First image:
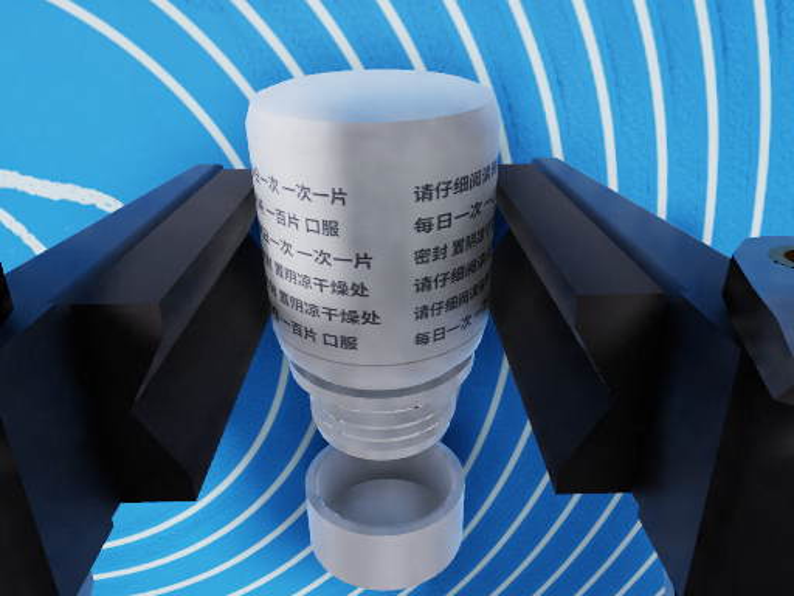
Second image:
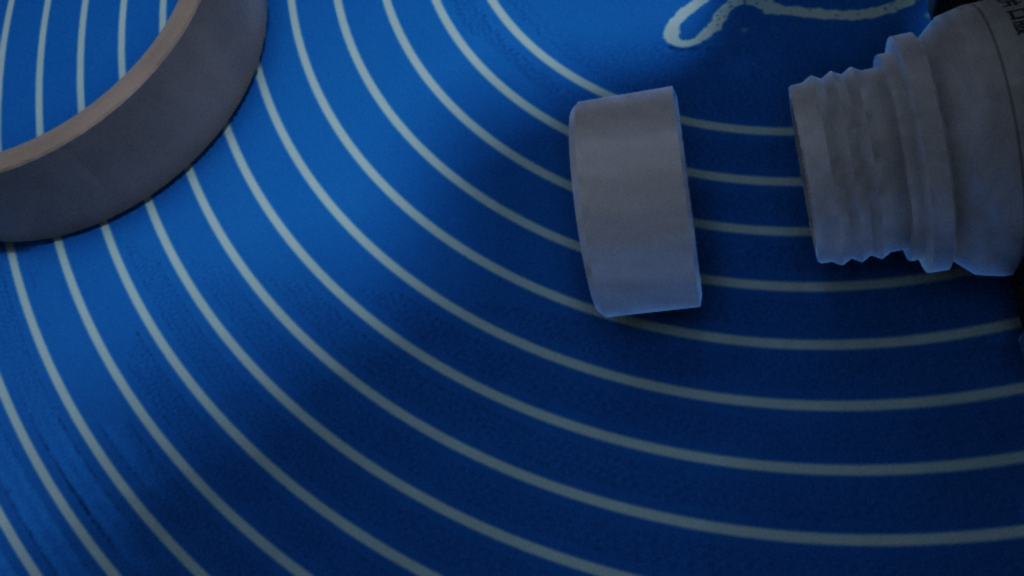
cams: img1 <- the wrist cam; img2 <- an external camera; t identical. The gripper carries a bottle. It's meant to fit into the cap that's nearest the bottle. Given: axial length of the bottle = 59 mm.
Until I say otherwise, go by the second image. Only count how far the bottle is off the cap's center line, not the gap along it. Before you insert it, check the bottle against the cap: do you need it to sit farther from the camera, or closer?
Farther
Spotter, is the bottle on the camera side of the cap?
Yes
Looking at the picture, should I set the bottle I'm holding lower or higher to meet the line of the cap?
lower
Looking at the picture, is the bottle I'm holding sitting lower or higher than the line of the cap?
higher
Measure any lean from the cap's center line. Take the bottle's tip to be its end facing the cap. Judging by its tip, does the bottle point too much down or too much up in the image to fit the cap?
down
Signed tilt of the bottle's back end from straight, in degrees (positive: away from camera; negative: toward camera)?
-4°
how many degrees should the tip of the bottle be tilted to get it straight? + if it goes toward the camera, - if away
+4°
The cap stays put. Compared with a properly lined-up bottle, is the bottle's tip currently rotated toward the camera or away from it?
The tip is rotated 4° away from the camera.
